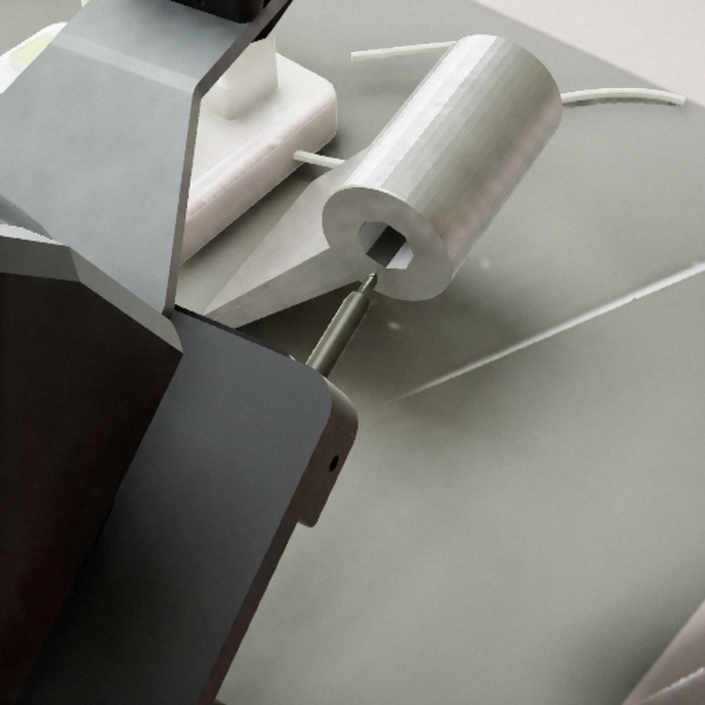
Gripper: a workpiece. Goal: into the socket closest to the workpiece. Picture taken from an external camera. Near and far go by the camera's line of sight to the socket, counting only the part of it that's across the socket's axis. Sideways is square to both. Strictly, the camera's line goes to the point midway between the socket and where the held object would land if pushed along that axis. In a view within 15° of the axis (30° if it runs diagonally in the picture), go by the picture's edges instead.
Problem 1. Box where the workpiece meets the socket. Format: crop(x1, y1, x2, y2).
crop(240, 160, 470, 390)
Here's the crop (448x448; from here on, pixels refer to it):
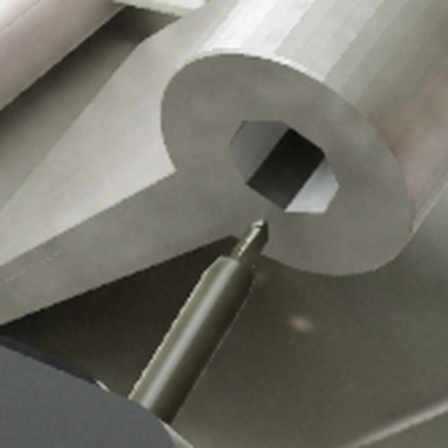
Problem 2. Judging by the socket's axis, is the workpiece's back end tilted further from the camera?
Yes
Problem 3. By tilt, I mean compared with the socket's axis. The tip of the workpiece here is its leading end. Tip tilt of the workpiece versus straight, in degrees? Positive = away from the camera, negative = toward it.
-12°
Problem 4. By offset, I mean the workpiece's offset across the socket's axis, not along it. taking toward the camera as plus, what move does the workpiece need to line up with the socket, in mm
+8 mm
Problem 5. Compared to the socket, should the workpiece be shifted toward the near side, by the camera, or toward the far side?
Toward the near side, 8 mm.
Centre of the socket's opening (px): (283, 167)
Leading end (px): (269, 213)
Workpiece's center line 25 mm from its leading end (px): (161, 392)
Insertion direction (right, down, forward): [0.49, -0.67, 0.56]
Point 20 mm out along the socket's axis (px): (193, 285)
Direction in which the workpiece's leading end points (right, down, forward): [0.48, -0.80, 0.37]
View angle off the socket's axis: 52°
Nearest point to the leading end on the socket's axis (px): (281, 168)
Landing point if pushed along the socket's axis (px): (271, 212)
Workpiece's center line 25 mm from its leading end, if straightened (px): (158, 362)
